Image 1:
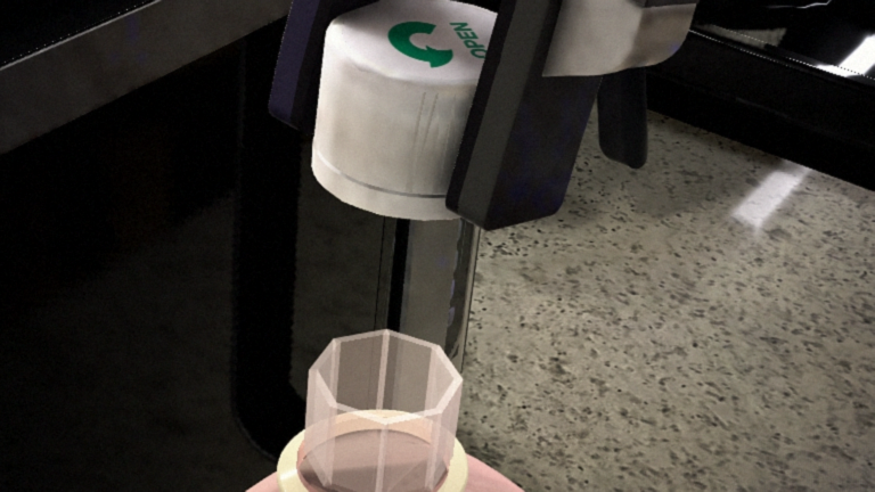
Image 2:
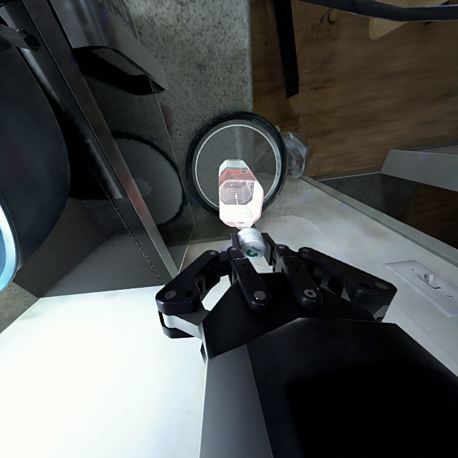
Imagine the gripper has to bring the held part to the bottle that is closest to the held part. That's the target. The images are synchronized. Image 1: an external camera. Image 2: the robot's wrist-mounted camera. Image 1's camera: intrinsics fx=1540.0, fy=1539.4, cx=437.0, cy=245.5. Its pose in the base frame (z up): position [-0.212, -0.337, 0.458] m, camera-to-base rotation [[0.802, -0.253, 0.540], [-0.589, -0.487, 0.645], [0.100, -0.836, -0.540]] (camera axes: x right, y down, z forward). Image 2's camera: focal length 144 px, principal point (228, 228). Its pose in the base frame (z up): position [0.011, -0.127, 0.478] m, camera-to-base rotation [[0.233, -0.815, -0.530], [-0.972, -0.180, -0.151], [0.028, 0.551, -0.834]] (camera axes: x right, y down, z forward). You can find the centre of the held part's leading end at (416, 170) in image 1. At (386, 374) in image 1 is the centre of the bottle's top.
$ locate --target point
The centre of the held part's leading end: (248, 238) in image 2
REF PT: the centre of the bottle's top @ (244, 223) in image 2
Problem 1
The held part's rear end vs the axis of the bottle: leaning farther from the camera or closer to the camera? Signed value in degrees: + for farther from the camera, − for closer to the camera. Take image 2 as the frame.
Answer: 1
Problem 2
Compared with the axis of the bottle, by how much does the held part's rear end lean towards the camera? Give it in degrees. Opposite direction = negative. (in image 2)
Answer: -1
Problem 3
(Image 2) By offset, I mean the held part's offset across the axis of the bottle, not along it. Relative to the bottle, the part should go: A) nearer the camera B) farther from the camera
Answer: B
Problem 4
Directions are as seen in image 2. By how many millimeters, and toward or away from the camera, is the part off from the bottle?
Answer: 2.1 mm toward the camera.
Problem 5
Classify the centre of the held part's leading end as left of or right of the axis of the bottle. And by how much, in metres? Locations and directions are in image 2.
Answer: right, 0.0005 m
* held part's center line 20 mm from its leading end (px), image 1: (429, 53)
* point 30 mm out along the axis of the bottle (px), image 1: (402, 221)
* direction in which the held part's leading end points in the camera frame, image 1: [-0.11, 0.82, 0.56]
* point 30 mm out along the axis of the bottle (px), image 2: (247, 235)
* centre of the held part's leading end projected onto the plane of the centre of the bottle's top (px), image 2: (244, 222)
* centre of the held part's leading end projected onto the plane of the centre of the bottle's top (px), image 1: (394, 369)
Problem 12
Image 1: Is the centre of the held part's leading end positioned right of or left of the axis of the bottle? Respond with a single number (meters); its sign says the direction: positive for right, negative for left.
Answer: 0.0013
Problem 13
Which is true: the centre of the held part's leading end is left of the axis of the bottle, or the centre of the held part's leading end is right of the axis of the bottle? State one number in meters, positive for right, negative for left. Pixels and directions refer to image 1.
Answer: 0.0013
